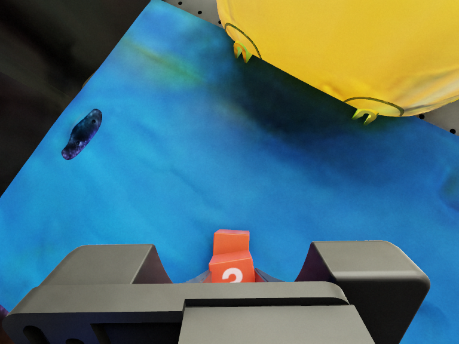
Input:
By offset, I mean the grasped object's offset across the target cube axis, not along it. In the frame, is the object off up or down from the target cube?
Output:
down

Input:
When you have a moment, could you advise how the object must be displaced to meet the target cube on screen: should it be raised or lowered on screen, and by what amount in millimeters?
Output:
Raised, 14.3 mm

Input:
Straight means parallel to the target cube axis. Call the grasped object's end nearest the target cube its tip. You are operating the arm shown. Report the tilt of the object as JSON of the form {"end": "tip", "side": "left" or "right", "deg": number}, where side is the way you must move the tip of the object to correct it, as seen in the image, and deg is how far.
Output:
{"end": "tip", "side": "right", "deg": 4.5}

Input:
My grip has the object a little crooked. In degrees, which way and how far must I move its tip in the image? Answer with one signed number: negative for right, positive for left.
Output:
-4.5°

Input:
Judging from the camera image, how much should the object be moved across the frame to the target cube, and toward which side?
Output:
2.4 mm toward the left

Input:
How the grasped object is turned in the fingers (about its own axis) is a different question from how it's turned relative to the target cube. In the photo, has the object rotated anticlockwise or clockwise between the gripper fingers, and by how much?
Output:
It has rotated 7.9° anticlockwise between the fingers.

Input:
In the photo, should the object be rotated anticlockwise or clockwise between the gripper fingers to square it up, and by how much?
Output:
It should be rotated 7.9° clockwise between the fingers.

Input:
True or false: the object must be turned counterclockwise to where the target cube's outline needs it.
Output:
False

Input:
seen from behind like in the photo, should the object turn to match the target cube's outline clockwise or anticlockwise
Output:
clockwise

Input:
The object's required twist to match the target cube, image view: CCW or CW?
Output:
CW
